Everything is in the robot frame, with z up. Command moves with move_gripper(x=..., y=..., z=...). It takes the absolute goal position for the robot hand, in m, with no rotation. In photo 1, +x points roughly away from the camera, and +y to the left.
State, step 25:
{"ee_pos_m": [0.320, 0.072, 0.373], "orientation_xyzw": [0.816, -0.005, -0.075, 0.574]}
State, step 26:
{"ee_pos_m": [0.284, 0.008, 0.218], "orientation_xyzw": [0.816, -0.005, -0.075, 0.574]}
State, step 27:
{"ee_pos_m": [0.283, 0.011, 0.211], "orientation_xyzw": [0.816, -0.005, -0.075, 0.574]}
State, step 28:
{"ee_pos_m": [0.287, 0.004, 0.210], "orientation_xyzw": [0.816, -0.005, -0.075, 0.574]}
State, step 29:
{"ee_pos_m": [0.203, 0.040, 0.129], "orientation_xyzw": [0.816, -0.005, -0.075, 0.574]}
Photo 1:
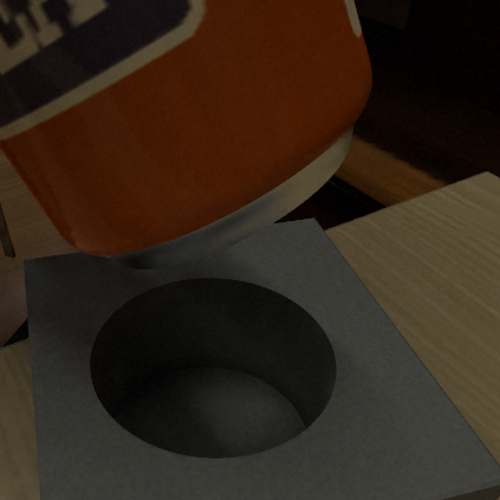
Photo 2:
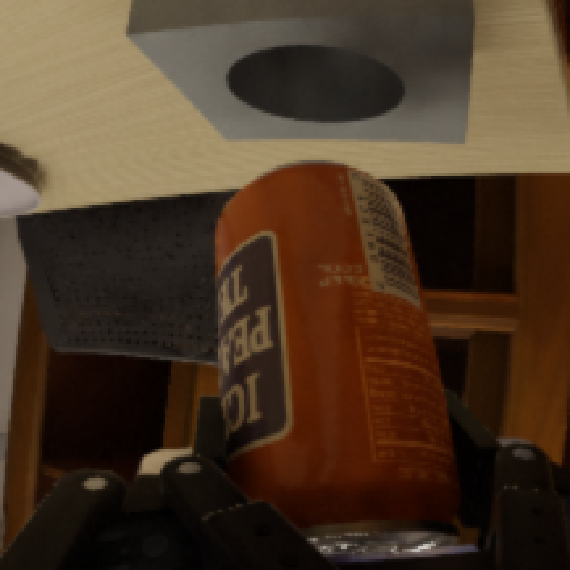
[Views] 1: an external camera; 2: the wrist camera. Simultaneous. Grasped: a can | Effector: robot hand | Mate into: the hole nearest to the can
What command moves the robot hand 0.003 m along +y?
move_gripper(x=0.203, y=0.043, z=0.129)

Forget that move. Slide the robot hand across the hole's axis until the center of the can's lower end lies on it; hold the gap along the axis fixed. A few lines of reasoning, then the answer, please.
Now at [0.203, 0.040, 0.129]
Move by [0.000, 0.001, 0.000]
x: 0.203 + 0.000 = 0.203
y: 0.040 + 0.001 = 0.041
z: 0.129 + 0.000 = 0.129
So: move_gripper(x=0.203, y=0.041, z=0.129)

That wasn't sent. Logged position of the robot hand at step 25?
[0.320, 0.072, 0.373]
